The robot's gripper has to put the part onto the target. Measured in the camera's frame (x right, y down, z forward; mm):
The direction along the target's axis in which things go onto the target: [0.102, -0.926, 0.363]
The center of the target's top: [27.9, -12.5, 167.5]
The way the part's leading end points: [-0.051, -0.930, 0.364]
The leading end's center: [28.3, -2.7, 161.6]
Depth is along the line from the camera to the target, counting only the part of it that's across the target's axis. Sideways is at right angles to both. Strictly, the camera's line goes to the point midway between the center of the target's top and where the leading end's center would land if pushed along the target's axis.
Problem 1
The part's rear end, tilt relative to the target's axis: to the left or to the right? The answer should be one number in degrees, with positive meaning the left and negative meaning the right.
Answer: -8.7
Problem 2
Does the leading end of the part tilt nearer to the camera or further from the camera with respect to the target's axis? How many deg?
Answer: Nearer, 1.3°
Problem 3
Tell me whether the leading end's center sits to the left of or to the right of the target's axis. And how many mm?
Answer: Right, 1.8 mm
